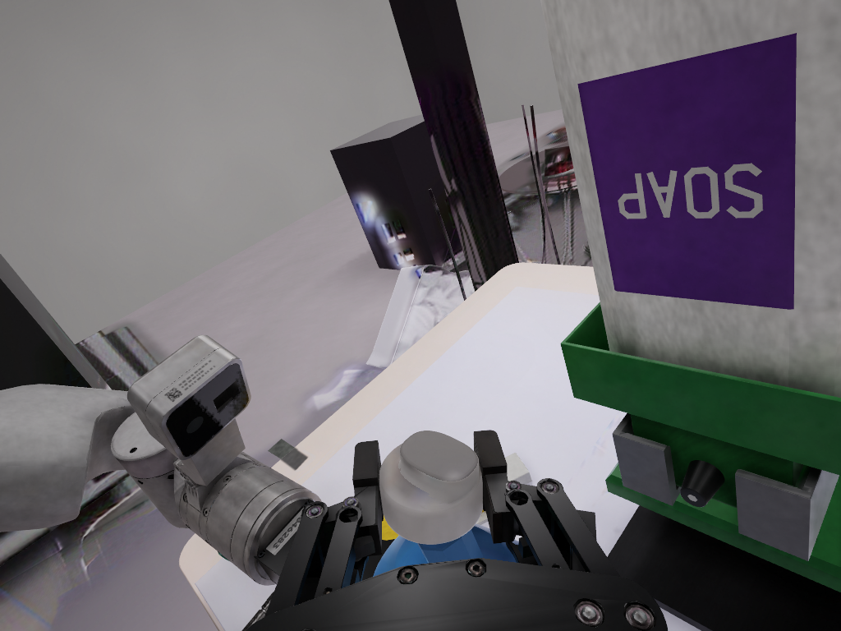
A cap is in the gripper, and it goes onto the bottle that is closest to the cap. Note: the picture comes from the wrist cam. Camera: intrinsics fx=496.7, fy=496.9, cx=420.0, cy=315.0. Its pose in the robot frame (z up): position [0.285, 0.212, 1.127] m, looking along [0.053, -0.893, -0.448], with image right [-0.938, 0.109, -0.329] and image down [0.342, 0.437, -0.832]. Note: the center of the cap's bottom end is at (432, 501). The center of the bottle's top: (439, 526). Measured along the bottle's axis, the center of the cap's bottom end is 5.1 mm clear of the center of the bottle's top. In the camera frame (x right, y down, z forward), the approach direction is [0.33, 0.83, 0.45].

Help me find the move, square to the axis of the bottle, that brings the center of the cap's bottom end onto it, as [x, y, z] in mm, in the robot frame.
[0.2, 6.3, 0.0]

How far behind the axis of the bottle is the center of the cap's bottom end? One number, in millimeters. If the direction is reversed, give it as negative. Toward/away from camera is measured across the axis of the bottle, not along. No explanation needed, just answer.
6.1

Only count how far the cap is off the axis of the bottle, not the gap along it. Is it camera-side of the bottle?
No.

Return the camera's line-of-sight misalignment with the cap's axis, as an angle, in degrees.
41.6°

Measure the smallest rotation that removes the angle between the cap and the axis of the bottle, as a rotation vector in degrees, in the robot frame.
[1, 15, 0]

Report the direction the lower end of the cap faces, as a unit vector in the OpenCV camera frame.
[0.07, 0.88, 0.47]

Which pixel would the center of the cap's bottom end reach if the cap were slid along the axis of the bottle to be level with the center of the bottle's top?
(437, 511)

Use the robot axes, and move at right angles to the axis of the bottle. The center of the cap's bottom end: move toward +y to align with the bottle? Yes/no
Yes

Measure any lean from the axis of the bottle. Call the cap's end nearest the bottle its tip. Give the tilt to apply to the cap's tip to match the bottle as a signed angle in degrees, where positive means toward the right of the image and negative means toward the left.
+14.6°

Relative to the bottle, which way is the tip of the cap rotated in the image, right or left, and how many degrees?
Left, 14.6 degrees

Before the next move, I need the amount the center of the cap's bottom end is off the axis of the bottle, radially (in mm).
6.3 mm
